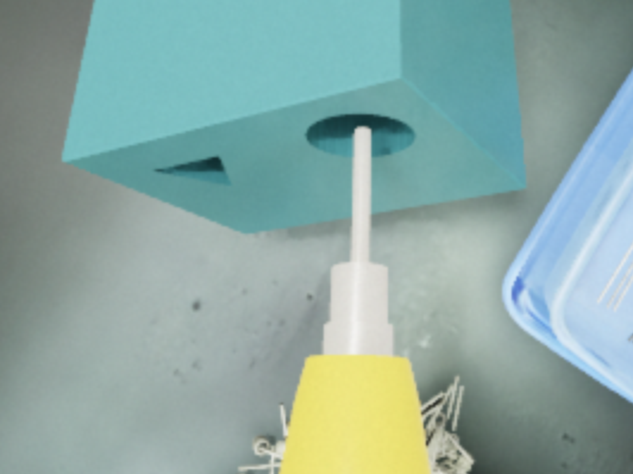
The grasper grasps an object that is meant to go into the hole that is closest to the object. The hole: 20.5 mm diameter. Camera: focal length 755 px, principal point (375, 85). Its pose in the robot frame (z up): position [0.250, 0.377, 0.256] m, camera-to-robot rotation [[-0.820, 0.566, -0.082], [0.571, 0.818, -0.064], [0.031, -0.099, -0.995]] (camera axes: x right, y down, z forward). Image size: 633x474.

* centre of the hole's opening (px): (360, 137)
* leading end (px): (362, 130)
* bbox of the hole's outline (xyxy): [305, 113, 415, 157]
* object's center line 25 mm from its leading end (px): (359, 274)
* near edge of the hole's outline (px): (360, 113)
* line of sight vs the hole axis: 67°
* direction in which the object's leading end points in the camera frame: [0.01, -0.91, 0.41]
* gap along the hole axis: 2.1 mm
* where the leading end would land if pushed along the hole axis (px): (363, 119)
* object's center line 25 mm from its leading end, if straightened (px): (360, 272)
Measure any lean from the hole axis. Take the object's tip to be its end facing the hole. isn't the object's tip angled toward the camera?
yes
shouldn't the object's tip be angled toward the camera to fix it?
no
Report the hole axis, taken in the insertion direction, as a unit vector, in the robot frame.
[-0.55, -0.75, -0.36]
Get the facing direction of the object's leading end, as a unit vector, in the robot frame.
[-0.56, -0.76, -0.32]
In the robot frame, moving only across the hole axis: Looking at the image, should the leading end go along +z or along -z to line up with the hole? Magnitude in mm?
7.4 mm -z
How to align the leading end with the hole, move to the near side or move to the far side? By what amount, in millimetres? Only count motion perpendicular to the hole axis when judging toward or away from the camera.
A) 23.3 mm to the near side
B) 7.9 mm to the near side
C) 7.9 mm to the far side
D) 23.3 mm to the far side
C
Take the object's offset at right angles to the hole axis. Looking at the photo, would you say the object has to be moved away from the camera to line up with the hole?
Yes
